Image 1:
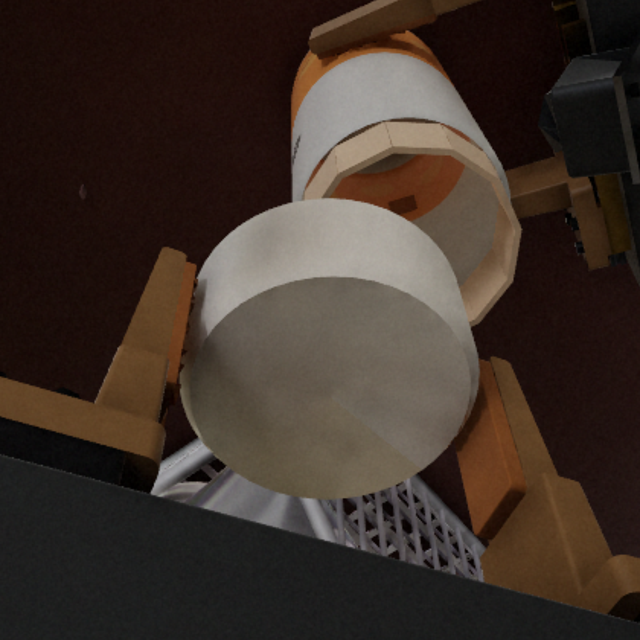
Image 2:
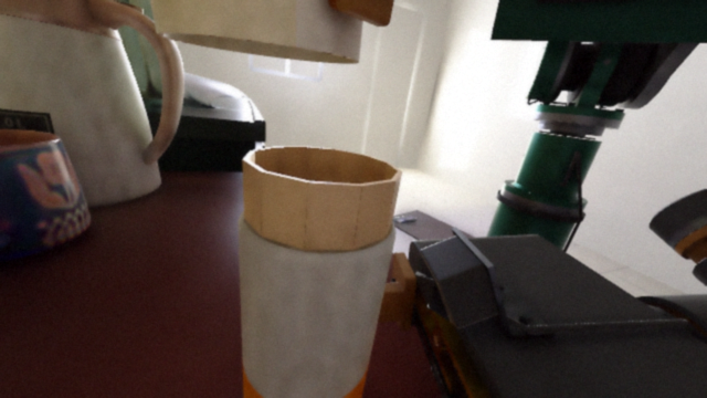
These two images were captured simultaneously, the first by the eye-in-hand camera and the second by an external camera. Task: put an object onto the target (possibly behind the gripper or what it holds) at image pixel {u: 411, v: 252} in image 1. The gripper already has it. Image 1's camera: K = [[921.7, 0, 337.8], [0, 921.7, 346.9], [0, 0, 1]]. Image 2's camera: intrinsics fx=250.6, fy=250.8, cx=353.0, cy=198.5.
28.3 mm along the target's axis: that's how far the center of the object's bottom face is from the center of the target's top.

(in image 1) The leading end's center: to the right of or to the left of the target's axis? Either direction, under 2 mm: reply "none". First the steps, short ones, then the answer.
Leading end at (326, 321), target at (411, 252)
Gap along the axis ≈ 28.3 mm
Pushed straight on, it lands at (321, 259)
Its miss has a component of 89.8 px to the left
Scale that way ≈ 4.63 px/mm
Offset = 89.8 / 4.63 = 19.4 mm
Final answer: Left
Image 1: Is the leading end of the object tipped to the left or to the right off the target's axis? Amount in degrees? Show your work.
Leading end at (326, 321)
20 mm back along its center line: (329, 386)
If it were straight, that would be at (330, 377)
The difference has a component of 2.1 px to the left
At about 5.83 px/mm, that's 2.1 / 5.83 = 0.4 mm
Its tail end leans asin(0.4 / 20) = 1° that way, so its leading end points to the right
Final answer: 1° right
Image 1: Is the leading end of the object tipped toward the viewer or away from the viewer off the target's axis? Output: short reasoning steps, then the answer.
If it were straight, the object would be seen about 29° from end-on
It's seen about 34° from end-on
Its tail end leans 34 - 29 = 5° away from the viewer, so its leading end points toward the viewer
Final answer: Toward
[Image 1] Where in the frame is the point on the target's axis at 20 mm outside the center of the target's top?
(423, 293)
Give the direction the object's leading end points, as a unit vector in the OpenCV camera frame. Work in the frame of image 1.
[-0.04, -0.57, 0.82]
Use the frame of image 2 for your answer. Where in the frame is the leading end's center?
(269, 52)
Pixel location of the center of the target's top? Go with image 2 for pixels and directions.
(326, 161)
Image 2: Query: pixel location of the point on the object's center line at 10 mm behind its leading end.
(267, 9)
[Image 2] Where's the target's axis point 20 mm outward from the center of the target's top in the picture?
(332, 92)
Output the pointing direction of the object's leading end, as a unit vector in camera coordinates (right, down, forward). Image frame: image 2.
[-0.10, 0.90, 0.42]
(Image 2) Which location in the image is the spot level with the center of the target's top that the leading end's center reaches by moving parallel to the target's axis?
(268, 151)
